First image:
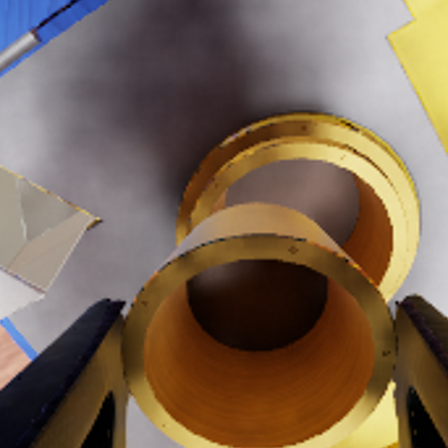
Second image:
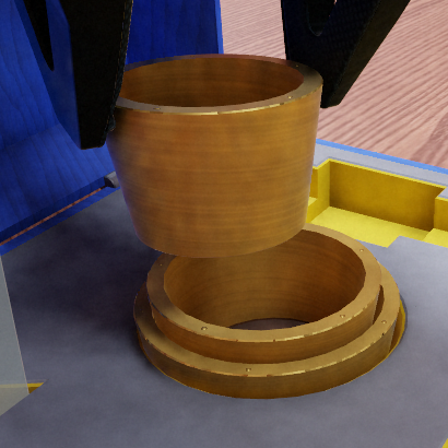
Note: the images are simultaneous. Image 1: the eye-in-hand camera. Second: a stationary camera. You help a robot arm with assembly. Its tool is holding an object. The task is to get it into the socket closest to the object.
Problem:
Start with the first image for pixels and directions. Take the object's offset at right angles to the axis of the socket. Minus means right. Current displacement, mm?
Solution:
9.2 mm

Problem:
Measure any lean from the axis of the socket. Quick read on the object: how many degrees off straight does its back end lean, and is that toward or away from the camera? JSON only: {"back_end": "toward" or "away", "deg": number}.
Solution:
{"back_end": "toward", "deg": 5}

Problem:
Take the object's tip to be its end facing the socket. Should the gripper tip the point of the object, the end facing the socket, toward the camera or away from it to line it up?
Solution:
Toward the camera

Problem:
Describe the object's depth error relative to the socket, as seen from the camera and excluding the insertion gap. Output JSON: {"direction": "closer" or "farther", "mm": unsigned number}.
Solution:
{"direction": "closer", "mm": 1.0}
